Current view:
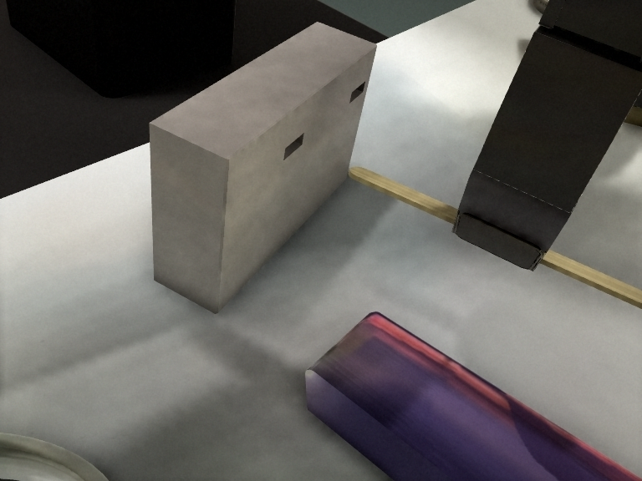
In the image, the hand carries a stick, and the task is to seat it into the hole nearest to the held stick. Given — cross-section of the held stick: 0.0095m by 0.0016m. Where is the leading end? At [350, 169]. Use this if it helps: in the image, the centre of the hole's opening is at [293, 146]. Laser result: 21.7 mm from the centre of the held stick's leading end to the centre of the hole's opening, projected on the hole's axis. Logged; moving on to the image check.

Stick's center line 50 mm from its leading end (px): [487, 231]
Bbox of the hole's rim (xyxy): [283, 132, 304, 160]
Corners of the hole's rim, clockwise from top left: [285, 148], [304, 132], [302, 144], [283, 160]
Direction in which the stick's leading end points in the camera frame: [-0.86, -0.42, 0.28]
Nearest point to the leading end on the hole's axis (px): [348, 171]
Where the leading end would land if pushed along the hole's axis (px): [296, 145]
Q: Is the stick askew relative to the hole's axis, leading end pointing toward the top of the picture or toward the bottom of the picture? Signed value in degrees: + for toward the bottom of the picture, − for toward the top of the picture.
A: 0
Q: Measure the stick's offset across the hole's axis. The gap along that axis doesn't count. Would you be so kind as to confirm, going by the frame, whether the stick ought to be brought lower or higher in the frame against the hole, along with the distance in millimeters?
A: Lower, 0.6 mm
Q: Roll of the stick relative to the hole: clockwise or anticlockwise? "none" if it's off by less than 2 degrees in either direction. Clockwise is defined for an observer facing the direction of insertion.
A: Clockwise
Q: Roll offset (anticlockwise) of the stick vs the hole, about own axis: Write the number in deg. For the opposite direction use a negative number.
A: -14
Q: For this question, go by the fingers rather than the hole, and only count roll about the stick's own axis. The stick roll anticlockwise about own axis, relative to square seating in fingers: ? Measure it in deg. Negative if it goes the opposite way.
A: -14
